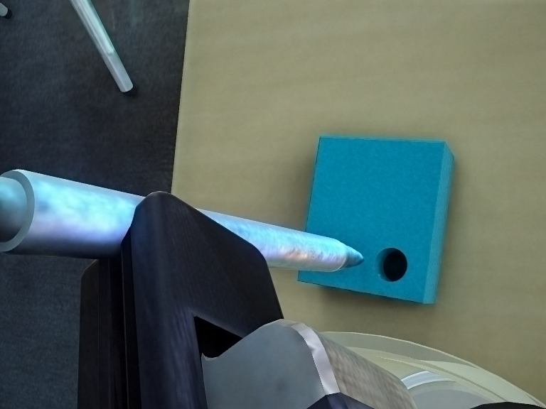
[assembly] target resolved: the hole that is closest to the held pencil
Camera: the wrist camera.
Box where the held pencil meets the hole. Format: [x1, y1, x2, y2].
[300, 160, 460, 320]
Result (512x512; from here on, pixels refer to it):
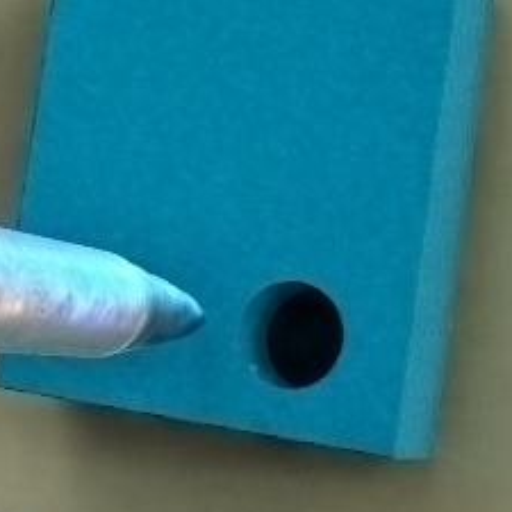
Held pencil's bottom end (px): [202, 318]
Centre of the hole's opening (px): [290, 334]
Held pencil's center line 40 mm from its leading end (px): [58, 293]
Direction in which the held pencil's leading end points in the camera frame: [0.43, 0.14, 0.89]
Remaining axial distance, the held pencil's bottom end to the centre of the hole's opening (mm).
Can't tell exactly when looking along the axis: roughly 0 to 4 mm. A look from the side would help.
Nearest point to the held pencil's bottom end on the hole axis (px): [287, 333]
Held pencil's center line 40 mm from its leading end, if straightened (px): [54, 284]
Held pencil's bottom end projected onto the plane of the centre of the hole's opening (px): [206, 319]
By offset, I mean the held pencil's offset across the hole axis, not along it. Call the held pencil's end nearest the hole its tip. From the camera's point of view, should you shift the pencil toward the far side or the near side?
The near side
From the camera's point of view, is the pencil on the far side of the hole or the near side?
The far side
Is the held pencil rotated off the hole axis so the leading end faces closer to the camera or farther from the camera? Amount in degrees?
Farther, 1°
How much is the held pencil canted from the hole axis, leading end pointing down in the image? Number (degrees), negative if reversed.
-1
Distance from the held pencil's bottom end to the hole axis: 8.6 mm
